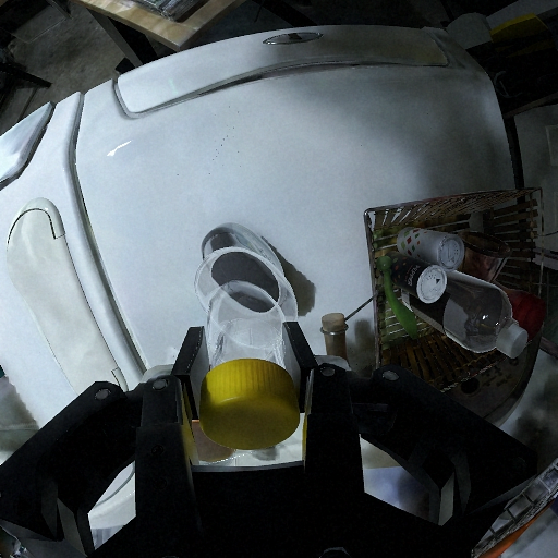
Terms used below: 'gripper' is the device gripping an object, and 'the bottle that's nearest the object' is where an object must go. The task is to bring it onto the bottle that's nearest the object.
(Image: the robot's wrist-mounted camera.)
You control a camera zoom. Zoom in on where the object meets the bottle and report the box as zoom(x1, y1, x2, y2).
zoom(190, 330, 320, 460)
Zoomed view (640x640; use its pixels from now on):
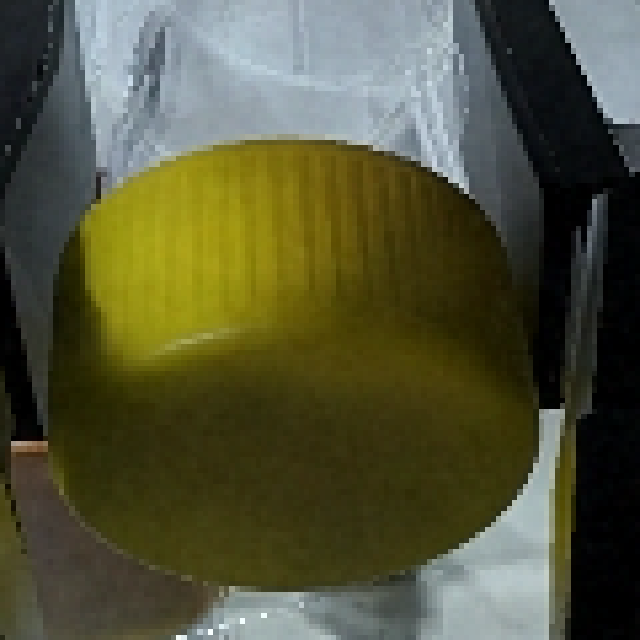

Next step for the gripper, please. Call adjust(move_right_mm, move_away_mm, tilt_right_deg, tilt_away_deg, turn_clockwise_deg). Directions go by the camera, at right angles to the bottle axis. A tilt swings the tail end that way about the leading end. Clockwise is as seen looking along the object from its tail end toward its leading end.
adjust(0.6, -3.7, -1, -10, 0)
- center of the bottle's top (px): [287, 230]
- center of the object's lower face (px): [283, 302]
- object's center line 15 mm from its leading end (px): [296, 461]
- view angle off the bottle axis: 36°
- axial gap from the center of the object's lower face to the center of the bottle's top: 4.3 mm
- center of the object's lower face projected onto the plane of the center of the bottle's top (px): [281, 268]
